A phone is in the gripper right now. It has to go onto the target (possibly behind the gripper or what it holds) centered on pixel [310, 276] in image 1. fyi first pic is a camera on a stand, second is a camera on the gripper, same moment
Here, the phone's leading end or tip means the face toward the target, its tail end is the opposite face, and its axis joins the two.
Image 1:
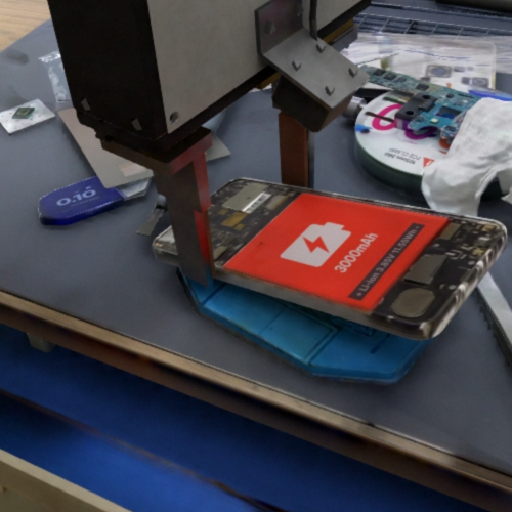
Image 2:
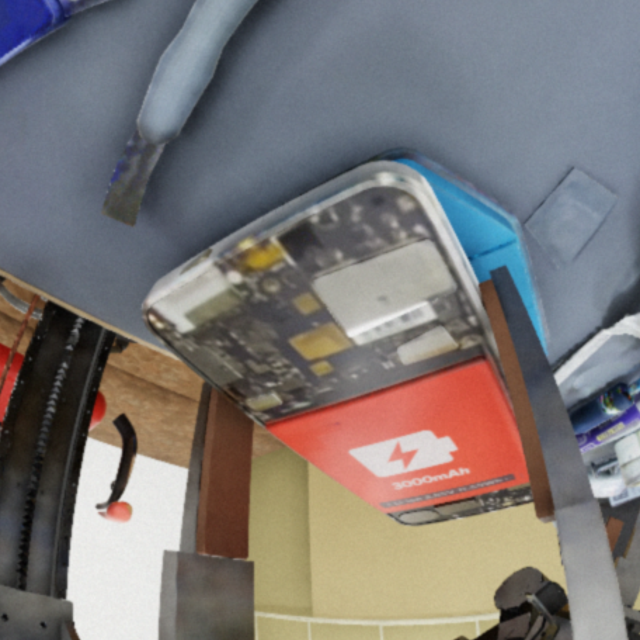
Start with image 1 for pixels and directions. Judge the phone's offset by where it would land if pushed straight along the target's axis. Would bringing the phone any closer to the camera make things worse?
Yes

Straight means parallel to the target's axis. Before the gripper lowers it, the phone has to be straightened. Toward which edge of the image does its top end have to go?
Right

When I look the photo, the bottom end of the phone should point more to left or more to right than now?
left

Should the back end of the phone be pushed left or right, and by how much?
Right, 10°

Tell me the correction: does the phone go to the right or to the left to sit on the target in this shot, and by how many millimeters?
To the left, 2 millimeters

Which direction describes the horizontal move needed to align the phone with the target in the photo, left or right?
Left

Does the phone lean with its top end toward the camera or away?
away

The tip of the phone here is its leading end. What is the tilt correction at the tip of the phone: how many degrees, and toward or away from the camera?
6° away from the camera
